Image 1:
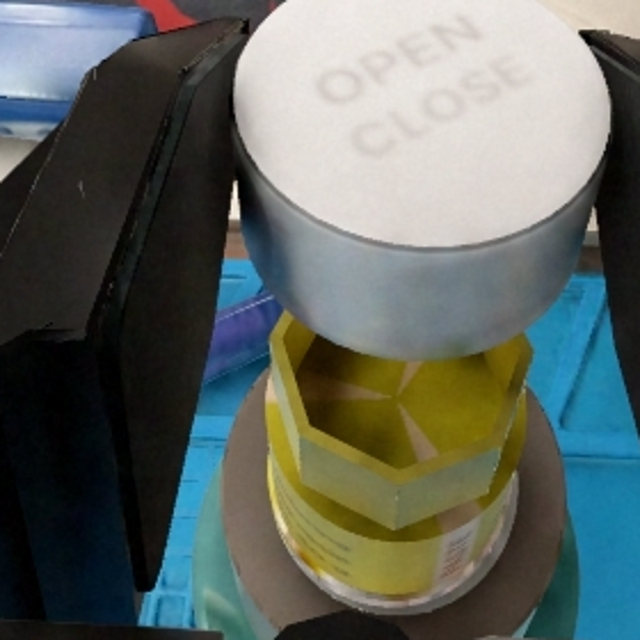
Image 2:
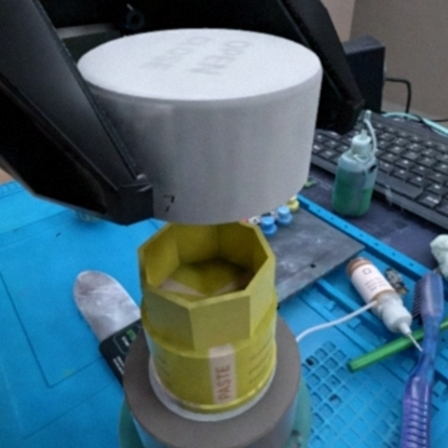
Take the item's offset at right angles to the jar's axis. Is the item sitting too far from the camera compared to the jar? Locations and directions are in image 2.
No

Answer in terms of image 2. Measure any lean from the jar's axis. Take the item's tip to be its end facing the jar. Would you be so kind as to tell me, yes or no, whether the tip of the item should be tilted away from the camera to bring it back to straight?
No

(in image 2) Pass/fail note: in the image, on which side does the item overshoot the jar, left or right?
Right

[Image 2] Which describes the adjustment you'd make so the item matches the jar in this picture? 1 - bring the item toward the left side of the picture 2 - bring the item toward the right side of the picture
1
